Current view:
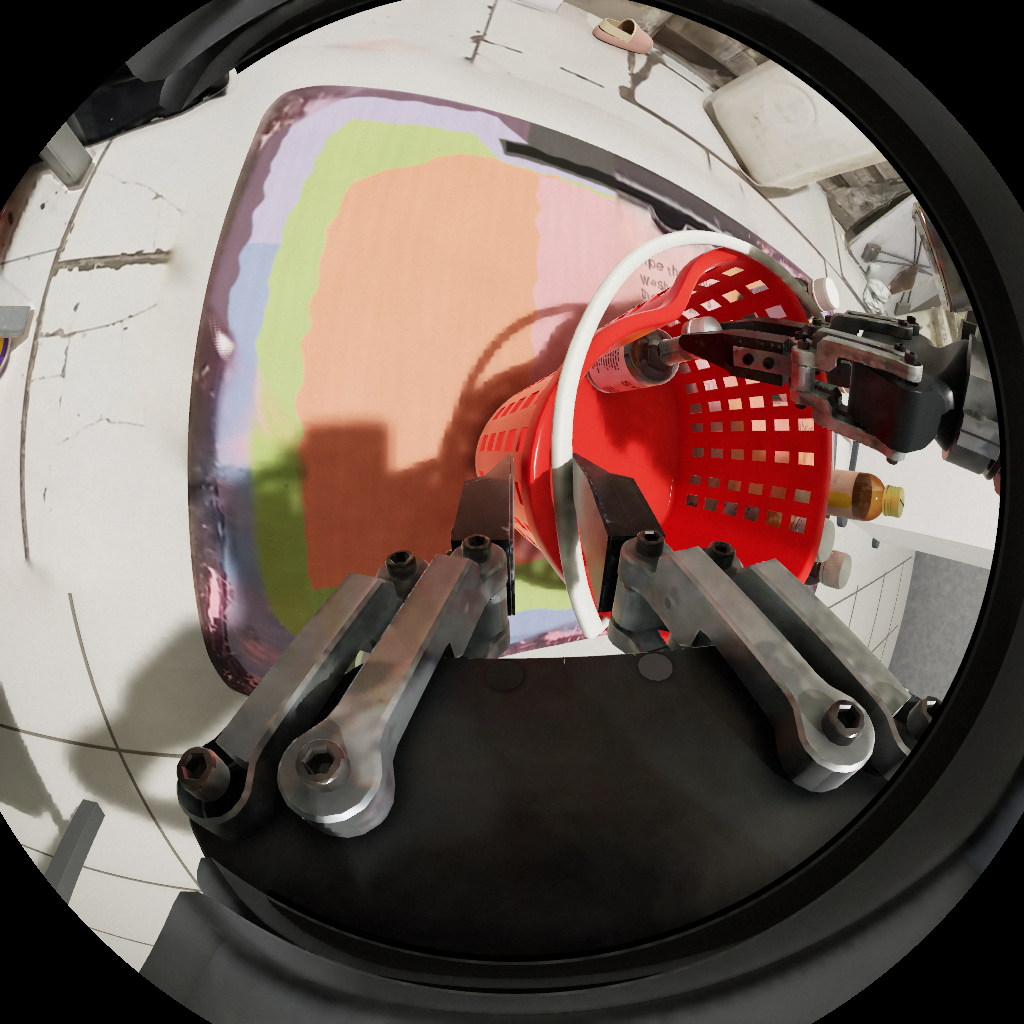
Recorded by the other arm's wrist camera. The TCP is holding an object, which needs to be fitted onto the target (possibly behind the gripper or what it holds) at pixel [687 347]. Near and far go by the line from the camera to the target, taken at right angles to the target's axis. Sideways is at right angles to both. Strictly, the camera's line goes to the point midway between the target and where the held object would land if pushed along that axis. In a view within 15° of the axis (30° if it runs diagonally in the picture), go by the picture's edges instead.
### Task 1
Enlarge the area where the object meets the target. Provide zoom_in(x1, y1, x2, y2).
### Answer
zoom_in(650, 290, 750, 390)
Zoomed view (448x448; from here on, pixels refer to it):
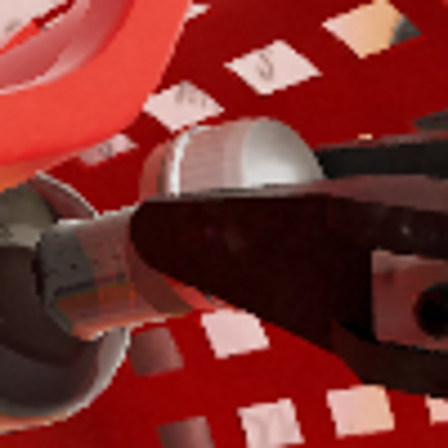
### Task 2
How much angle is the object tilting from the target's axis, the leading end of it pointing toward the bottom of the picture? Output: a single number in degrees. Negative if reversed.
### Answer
+1
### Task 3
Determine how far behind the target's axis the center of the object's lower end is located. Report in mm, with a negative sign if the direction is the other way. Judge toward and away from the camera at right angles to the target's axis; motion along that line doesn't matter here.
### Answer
+3
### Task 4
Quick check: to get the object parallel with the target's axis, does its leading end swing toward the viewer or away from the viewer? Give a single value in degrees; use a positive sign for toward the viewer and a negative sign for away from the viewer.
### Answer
-8
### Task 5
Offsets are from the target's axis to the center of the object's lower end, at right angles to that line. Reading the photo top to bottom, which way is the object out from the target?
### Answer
Toward the top
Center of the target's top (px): [166, 258]
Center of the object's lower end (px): [190, 227]
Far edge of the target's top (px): [203, 249]
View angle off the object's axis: 57°
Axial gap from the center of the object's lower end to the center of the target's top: 2 mm
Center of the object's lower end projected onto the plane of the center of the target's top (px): [176, 230]
